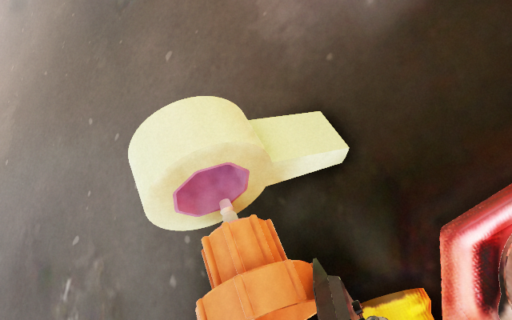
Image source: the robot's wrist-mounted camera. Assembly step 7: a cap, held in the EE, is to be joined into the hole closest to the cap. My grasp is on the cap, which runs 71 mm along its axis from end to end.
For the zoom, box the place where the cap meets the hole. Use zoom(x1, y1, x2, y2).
zoom(100, 90, 330, 320)
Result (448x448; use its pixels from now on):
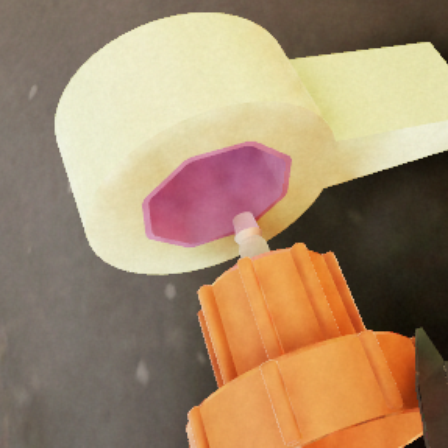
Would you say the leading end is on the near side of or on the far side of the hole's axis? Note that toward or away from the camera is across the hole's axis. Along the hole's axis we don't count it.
far side
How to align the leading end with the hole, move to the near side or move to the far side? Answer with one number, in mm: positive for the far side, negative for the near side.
-7.8
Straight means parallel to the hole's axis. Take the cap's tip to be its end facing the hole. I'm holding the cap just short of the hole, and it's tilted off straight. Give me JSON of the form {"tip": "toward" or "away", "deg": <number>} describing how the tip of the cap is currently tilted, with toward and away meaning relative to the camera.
{"tip": "toward", "deg": 2}
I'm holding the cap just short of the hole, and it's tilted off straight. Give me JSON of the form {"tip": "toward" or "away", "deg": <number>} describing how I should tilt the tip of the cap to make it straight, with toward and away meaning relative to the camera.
{"tip": "away", "deg": 2}
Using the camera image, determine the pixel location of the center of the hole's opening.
[219, 197]
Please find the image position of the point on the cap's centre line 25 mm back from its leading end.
[269, 293]
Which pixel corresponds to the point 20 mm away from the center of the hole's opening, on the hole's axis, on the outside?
[244, 253]
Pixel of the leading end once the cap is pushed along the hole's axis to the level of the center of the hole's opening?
[236, 205]
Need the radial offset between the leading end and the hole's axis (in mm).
8.6
